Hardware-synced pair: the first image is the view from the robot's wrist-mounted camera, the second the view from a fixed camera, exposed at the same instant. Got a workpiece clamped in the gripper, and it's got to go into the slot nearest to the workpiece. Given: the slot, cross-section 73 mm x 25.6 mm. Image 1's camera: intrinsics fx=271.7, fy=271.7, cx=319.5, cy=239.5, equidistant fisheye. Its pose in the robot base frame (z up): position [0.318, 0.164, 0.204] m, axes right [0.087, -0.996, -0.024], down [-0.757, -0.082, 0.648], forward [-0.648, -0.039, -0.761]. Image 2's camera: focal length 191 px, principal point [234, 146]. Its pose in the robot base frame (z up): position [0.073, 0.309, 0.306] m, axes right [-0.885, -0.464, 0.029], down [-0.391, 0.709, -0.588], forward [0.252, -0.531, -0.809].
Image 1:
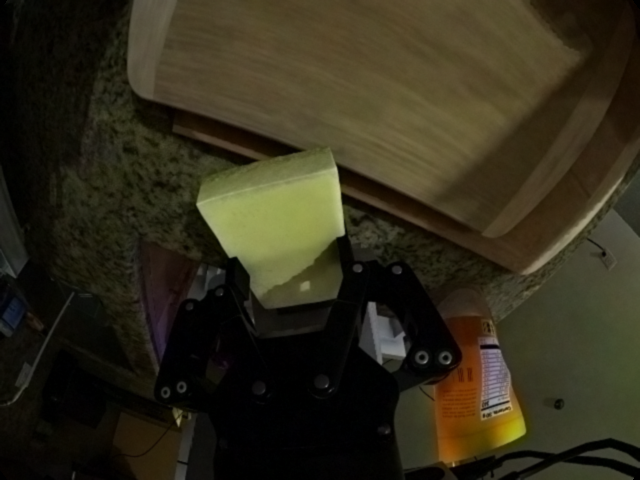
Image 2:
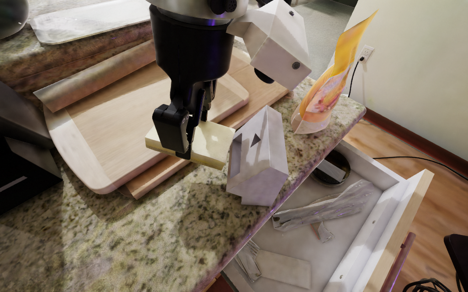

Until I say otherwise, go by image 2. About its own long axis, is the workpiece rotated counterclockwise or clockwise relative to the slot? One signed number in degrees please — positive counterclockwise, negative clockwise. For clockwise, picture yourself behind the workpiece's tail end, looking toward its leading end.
3
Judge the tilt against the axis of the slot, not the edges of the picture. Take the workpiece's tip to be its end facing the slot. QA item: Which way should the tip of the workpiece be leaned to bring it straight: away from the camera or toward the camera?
The tip should be leaned 24° away from the camera.
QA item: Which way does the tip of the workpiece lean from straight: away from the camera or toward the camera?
The tip leans 24° toward the camera.
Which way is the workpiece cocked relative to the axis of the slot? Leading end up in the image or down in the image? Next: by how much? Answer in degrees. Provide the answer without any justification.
up, 6°
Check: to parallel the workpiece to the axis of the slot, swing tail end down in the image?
no
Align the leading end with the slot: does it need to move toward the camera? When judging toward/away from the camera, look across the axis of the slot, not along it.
yes
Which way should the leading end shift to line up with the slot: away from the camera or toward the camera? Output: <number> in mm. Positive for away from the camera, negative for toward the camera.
-5.2
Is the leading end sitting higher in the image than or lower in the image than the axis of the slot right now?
higher
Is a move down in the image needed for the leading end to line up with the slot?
yes
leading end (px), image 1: [307, 291]
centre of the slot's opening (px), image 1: [305, 296]
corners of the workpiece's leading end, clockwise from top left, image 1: [265, 287], [348, 271], [353, 295], [266, 311]
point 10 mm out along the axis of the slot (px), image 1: [301, 295]
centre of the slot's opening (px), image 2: [236, 154]
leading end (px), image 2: [229, 149]
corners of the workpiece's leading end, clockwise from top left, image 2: [236, 129], [225, 162], [222, 171], [233, 138]
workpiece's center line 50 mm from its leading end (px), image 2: [198, 139]
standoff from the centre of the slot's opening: 11.0 mm
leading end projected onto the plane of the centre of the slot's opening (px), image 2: [235, 151]
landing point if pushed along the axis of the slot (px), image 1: [312, 292]
